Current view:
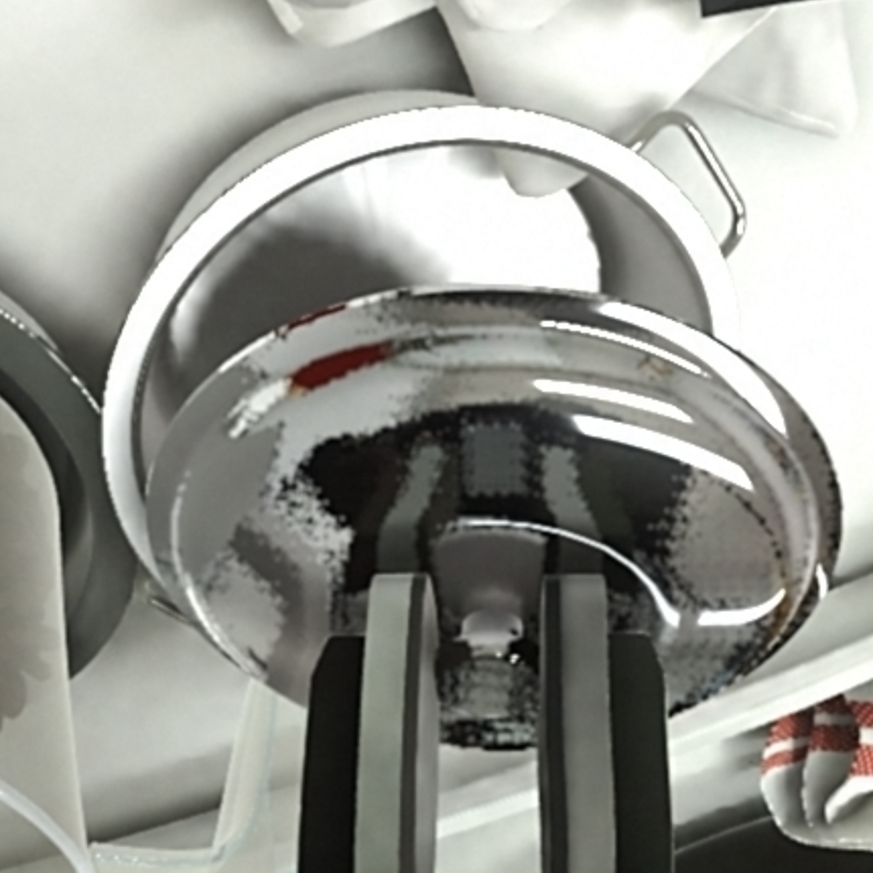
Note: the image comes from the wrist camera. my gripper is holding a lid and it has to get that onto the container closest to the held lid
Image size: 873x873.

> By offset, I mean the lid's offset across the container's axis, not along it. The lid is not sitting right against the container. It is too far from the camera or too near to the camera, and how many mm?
Too far from the camera, by 9 mm.
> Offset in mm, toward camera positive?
-9 mm
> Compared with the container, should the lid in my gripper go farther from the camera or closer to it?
It should go closer to the camera.
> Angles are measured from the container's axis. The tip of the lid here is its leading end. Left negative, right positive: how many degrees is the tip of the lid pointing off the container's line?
20°
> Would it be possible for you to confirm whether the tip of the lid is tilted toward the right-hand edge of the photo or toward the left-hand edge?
It is tilted toward the right-hand edge.
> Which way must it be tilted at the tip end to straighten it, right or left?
left
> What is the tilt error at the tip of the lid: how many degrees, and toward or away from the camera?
2° toward the camera
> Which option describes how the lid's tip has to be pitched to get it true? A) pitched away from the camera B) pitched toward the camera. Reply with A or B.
A
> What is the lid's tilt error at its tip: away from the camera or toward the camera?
The tip is off by 2° toward the camera.
